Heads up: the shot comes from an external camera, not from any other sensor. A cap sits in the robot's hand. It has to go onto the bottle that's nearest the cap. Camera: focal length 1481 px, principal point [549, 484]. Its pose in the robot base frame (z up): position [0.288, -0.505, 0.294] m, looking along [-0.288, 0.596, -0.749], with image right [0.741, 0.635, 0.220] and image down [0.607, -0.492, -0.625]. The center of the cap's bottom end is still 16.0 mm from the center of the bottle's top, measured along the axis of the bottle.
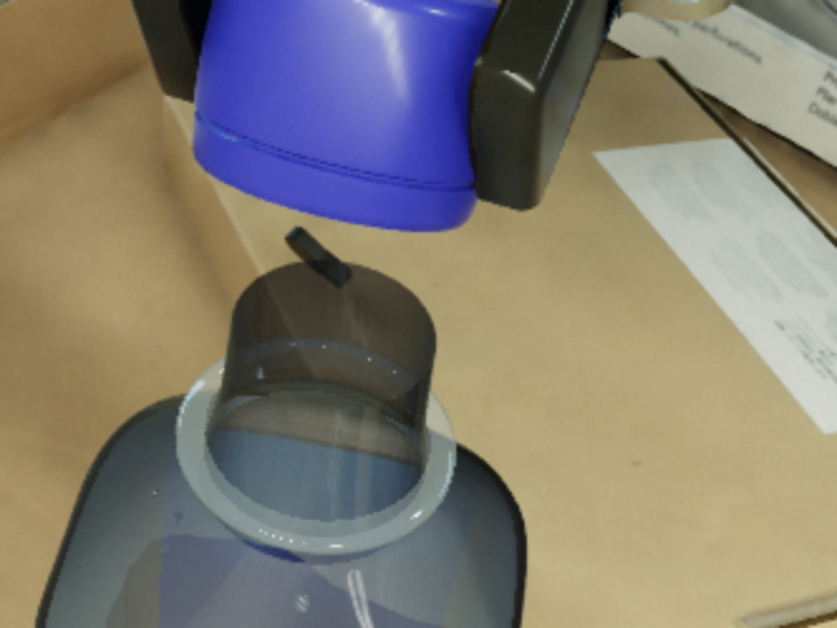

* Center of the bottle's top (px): [335, 330]
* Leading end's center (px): [333, 188]
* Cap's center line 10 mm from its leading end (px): [353, 92]
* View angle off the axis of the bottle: 45°
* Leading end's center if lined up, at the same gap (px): [353, 220]
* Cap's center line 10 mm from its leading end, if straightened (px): [344, 110]
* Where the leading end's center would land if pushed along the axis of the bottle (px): [317, 299]
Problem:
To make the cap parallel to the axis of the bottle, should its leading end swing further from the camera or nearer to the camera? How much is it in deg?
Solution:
28° further
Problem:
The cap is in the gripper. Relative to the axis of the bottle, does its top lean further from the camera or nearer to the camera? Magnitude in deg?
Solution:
28° further
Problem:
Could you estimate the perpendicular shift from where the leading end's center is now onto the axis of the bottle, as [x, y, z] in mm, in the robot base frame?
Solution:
[4.7, -1.7, 0.0]
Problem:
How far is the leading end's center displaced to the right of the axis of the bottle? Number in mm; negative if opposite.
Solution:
-2.5
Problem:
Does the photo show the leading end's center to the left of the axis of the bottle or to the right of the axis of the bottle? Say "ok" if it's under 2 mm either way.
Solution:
Left
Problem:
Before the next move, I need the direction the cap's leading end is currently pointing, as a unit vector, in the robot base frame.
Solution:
[0.26, -0.39, -0.88]
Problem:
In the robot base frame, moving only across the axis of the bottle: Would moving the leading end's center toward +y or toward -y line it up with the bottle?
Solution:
-y
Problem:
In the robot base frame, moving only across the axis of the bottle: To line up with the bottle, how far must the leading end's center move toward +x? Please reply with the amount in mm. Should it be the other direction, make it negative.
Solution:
4.7
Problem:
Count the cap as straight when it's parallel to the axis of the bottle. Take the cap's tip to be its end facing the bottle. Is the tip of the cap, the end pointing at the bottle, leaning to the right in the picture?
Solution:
No
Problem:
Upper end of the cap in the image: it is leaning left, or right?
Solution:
right
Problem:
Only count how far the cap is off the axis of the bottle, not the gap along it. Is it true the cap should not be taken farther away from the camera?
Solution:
Yes
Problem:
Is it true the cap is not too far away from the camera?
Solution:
No
